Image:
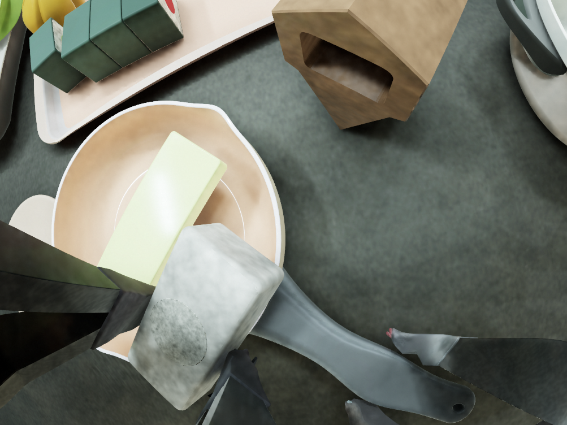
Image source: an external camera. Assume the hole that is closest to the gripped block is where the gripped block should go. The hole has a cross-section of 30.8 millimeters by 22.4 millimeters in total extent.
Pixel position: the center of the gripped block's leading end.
[237, 248]
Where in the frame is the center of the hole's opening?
[344, 69]
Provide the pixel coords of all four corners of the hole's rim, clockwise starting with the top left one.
[298, 28], [395, 74], [383, 106], [304, 66]
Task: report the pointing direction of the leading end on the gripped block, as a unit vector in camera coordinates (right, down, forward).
[0.50, -0.86, -0.10]
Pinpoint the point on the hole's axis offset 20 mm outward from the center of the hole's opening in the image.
[311, 120]
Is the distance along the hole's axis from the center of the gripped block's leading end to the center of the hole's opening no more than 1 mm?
No
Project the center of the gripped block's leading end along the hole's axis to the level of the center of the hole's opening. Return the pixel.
[344, 76]
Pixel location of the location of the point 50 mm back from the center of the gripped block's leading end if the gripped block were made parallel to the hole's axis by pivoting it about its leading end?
[165, 368]
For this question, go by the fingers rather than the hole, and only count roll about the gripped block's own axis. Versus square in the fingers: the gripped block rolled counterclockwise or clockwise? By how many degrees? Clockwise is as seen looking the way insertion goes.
Counterclockwise, 7 degrees
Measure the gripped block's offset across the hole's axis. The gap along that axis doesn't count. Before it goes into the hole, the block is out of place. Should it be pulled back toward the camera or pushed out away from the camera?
Pulled back
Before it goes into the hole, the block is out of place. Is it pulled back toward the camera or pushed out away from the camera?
Pushed out
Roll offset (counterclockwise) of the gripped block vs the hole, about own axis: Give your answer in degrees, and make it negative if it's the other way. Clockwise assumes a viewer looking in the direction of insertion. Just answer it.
8
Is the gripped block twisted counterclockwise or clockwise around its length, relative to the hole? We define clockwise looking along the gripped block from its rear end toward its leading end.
Counterclockwise
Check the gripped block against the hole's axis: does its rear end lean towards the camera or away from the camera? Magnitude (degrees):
Away, 12 degrees
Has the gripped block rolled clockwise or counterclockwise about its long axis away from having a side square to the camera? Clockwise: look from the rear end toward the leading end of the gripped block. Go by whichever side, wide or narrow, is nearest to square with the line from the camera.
Counterclockwise
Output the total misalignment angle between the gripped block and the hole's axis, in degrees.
12 degrees
